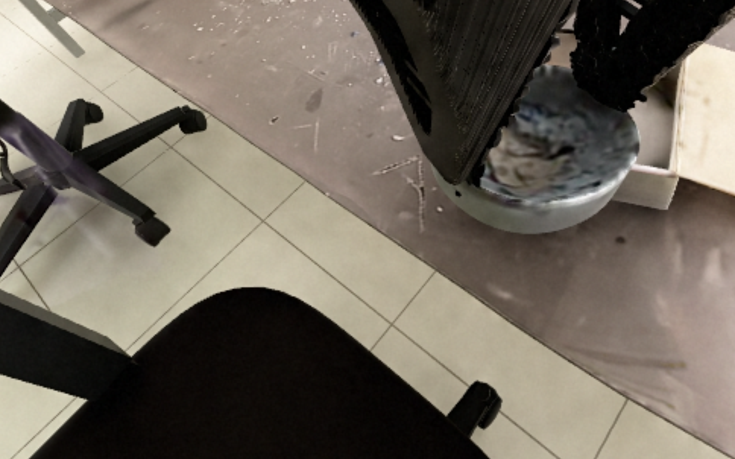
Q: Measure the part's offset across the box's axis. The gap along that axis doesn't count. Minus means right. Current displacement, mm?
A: 17.9 mm
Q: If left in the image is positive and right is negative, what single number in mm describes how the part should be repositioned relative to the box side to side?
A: -17.9 mm
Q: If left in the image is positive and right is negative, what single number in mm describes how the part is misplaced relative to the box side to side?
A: +17.9 mm
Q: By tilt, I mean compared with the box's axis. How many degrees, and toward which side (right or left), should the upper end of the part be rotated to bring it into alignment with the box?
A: 8° to the left
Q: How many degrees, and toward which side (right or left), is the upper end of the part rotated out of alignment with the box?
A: 8° to the right
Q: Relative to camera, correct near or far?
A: Far
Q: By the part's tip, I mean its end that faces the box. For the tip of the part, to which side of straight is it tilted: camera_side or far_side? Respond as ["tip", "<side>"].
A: ["tip", "camera_side"]
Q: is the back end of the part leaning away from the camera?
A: yes
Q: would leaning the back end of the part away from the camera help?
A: no
